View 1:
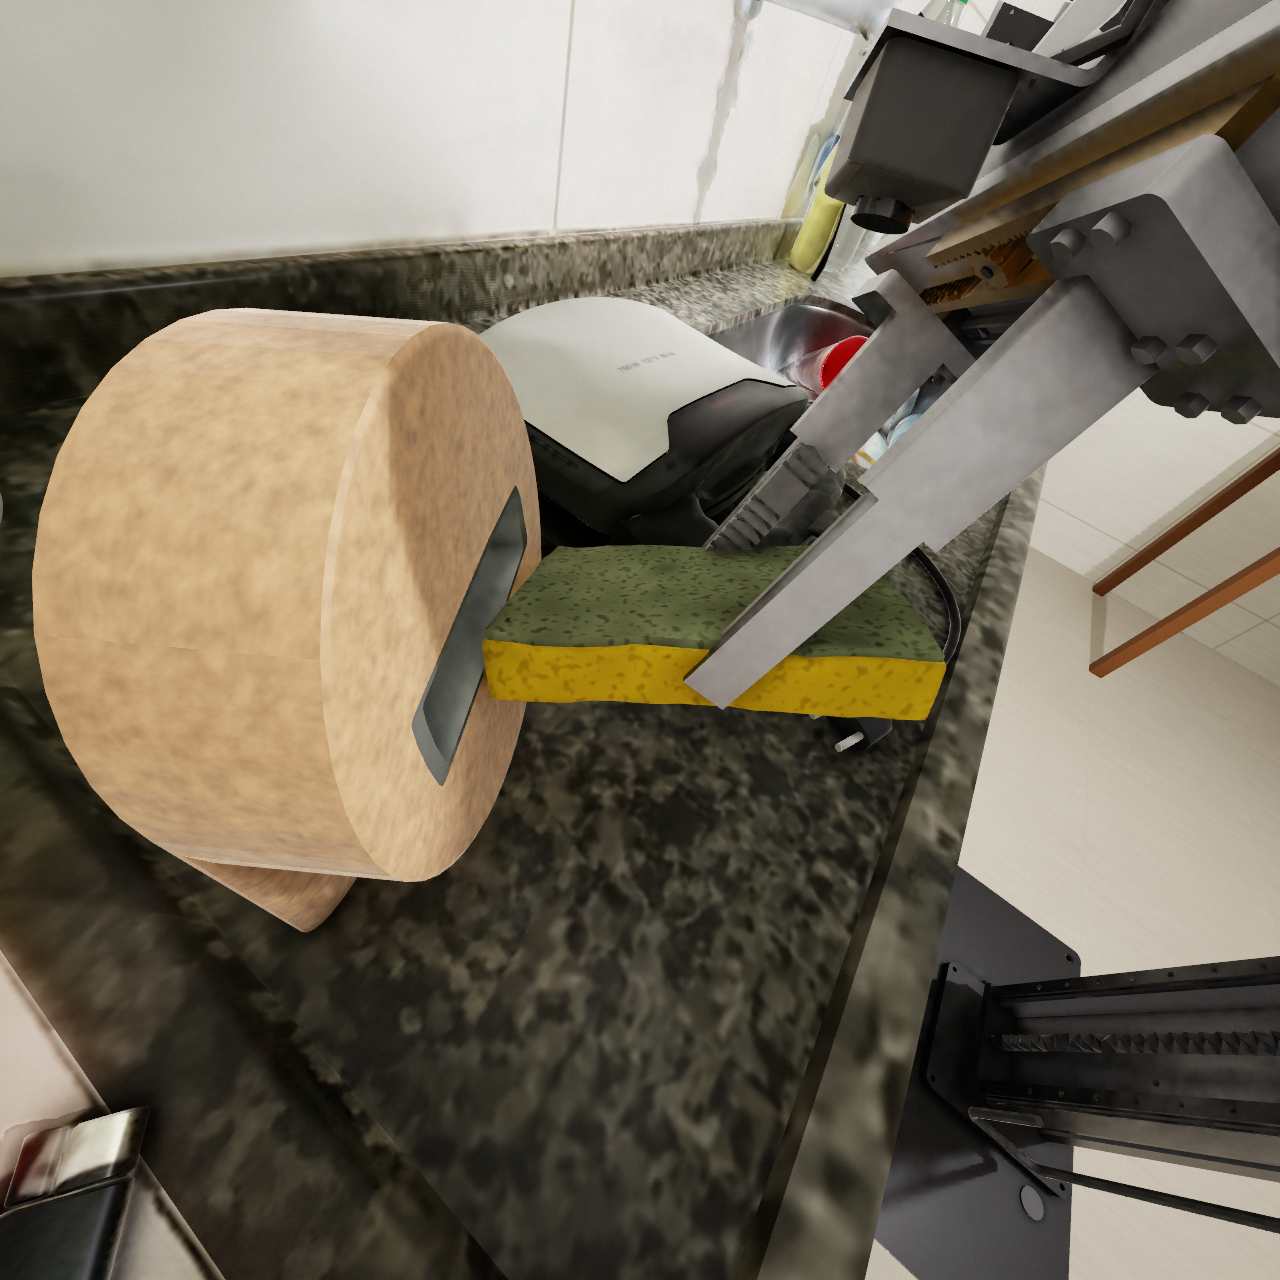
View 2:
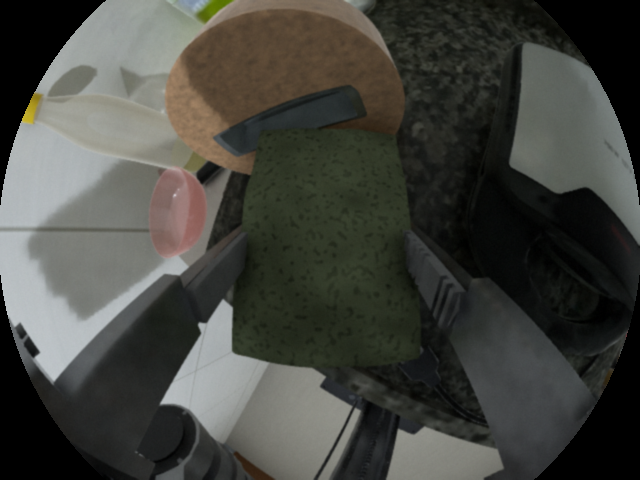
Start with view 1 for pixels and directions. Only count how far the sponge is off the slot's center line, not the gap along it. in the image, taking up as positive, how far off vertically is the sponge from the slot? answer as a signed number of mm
+2 mm

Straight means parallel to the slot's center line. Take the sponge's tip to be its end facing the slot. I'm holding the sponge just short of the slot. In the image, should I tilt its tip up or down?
Up

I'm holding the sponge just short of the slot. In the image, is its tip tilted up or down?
Down

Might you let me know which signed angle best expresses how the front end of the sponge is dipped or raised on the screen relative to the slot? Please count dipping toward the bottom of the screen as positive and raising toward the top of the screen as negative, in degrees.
+3°

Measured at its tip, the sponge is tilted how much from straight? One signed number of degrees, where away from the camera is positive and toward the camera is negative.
+3°

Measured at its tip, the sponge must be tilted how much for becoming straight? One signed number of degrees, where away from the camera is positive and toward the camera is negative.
-3°

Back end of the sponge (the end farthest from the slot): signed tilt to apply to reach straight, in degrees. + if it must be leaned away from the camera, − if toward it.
3°

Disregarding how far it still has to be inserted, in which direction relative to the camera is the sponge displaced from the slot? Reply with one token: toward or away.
away
